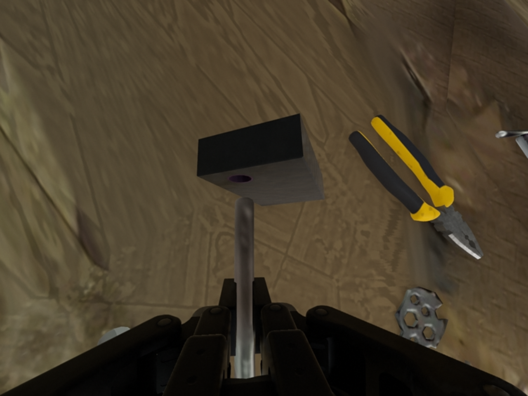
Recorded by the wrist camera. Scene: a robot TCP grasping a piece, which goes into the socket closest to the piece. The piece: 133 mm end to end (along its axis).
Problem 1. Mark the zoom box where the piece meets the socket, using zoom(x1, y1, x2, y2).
zoom(190, 140, 320, 270)
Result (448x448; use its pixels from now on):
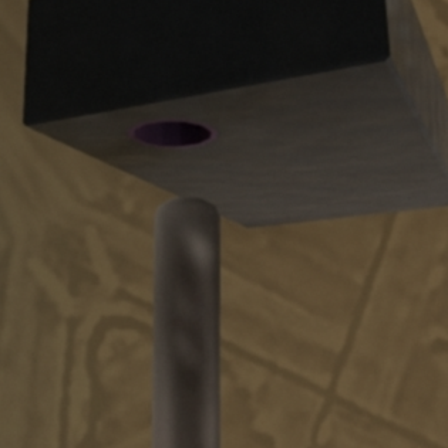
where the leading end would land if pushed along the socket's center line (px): [186, 139]
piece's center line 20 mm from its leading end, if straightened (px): [187, 305]
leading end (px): [186, 196]
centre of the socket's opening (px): [172, 134]
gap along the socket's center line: 11.1 mm
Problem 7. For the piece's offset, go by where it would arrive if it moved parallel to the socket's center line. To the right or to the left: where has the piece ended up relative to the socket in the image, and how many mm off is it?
To the right, 2.4 mm
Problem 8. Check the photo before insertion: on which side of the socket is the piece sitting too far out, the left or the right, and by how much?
The right, 2.4 mm
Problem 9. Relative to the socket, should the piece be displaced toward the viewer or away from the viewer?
Toward the viewer
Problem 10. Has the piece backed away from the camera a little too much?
Yes
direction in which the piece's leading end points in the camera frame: [-0.02, -0.99, 0.12]
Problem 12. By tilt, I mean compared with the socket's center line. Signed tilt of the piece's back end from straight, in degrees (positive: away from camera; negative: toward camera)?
+7°
